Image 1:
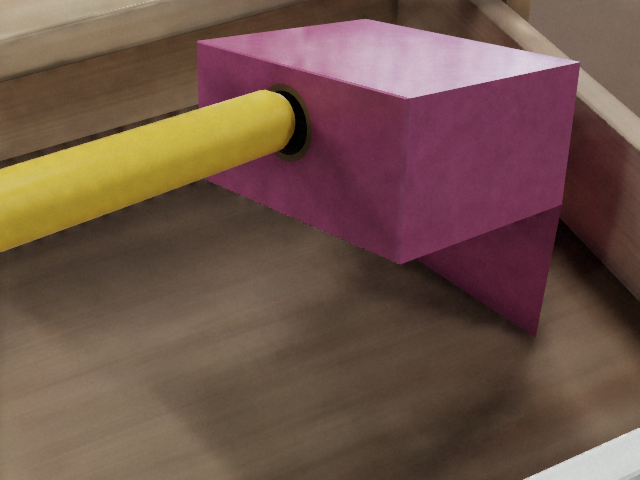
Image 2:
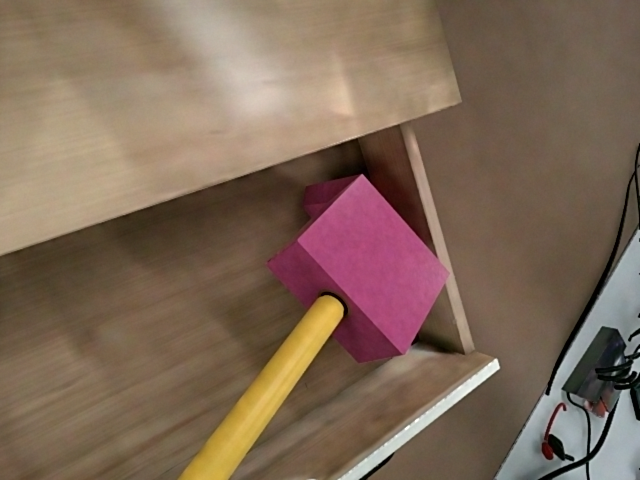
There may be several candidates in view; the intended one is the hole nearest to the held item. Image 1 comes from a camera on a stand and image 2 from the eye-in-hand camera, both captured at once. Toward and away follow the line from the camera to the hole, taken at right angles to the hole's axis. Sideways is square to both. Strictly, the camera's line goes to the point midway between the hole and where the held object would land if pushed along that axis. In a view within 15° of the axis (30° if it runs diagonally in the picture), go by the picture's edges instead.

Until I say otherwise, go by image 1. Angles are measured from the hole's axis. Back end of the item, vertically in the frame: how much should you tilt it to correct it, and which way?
5°, up
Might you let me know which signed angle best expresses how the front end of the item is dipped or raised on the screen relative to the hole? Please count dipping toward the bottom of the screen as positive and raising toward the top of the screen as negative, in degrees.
-5°
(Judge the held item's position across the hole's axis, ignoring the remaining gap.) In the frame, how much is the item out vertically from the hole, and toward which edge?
2 mm, toward the top edge
